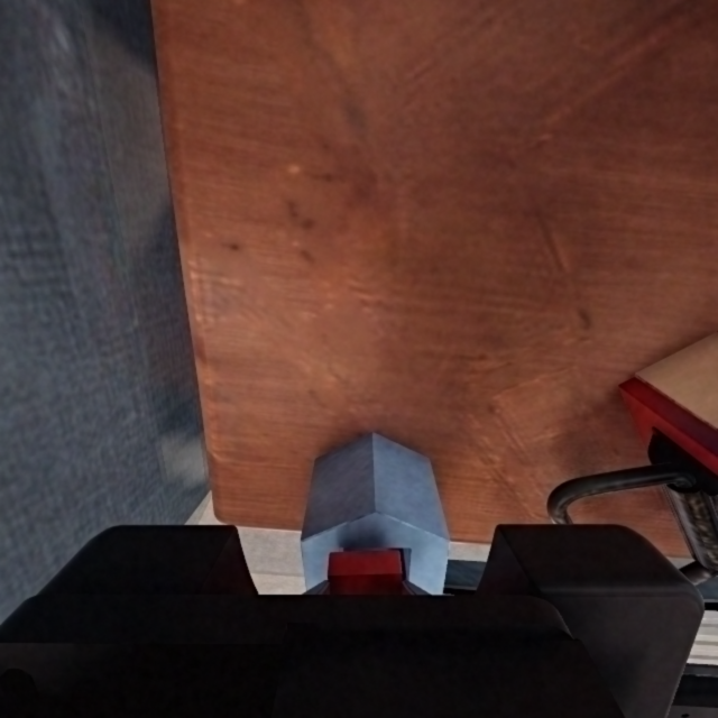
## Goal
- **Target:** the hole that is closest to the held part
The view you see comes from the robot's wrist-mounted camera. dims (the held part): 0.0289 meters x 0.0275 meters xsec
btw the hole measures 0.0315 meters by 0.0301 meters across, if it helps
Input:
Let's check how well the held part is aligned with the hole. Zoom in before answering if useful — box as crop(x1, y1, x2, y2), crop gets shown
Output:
crop(300, 470, 470, 640)
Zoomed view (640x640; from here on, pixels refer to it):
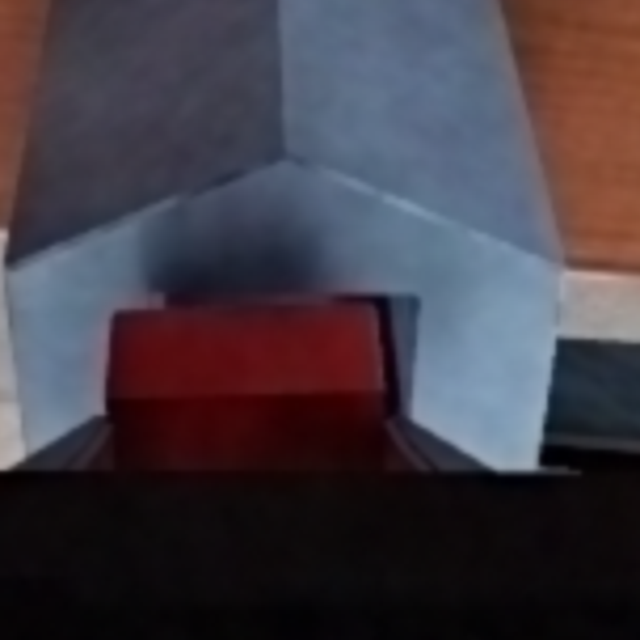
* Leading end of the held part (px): [249, 384]
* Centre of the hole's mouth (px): [282, 378]
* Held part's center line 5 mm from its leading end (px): [249, 428]
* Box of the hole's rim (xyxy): [146, 293, 420, 457]
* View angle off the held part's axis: 56.6°
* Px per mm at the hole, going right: 8.3
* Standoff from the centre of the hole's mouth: 5.8 mm
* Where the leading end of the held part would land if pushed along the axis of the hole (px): [249, 335]
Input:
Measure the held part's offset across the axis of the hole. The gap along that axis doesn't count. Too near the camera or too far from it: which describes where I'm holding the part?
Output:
Too near the camera.
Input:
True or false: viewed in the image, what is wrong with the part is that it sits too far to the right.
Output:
False
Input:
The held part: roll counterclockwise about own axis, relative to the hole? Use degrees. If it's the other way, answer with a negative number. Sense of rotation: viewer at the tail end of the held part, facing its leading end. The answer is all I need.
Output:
2.9
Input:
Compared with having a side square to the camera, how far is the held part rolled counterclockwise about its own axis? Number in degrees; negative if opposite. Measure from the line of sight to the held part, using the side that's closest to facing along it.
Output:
2.7
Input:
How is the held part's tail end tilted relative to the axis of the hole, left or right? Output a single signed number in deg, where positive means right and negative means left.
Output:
0.1
